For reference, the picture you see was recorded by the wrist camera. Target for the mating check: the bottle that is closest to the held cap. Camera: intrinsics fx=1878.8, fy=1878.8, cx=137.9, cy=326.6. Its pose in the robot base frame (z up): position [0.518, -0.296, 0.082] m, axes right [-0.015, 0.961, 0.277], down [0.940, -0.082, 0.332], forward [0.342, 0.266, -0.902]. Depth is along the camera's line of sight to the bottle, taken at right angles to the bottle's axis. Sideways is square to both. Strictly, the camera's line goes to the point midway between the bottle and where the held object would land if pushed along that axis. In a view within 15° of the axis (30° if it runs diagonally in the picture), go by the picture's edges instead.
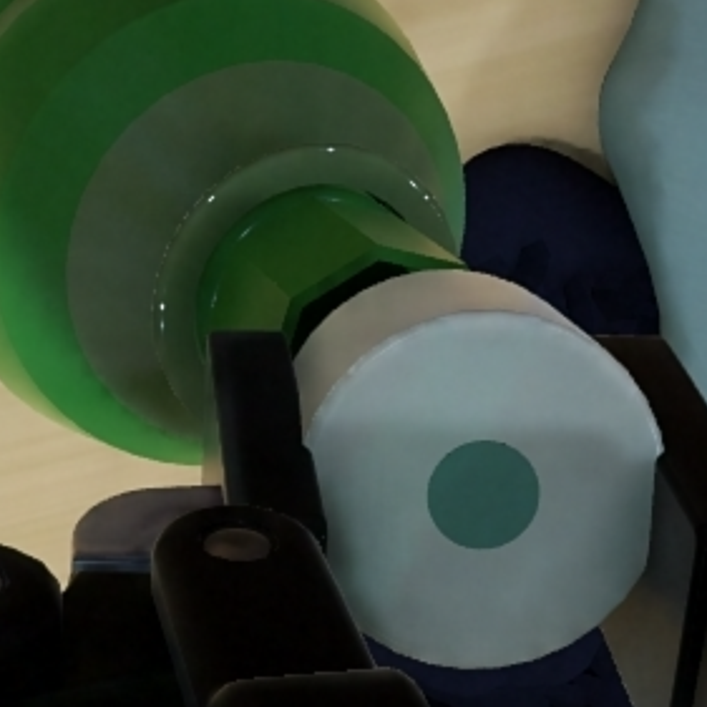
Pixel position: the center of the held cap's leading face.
[438, 430]

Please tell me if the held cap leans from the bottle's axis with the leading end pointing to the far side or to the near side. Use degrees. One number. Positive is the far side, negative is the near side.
17

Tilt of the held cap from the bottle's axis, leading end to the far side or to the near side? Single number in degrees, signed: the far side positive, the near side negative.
17

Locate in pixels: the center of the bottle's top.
[383, 368]

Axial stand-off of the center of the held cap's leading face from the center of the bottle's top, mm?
9.8 mm

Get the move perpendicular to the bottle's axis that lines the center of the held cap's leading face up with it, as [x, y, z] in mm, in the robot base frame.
[-2.5, -1.4, 0.0]

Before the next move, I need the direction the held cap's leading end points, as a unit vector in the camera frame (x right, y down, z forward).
[-0.01, -0.19, 0.98]

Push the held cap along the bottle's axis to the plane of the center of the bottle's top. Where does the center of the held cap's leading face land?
[395, 391]

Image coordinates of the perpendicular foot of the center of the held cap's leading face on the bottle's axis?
[426, 406]

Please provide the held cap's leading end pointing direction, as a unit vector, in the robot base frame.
[0.15, 0.26, -0.95]

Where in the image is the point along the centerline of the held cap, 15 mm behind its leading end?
[470, 475]

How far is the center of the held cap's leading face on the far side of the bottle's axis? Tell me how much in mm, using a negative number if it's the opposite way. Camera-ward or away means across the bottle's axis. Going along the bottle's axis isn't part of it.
2.8

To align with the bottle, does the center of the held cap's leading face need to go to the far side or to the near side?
near side

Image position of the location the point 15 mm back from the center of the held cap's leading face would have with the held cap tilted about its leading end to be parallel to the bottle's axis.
[514, 499]

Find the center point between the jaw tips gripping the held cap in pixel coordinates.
[425, 430]

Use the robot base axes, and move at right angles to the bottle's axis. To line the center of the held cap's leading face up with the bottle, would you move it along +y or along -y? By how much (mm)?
1.4 mm -y

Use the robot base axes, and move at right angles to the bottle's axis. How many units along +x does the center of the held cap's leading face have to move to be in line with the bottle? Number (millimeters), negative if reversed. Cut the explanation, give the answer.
-2.5

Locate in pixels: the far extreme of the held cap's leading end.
[554, 539]

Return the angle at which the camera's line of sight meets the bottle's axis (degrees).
32
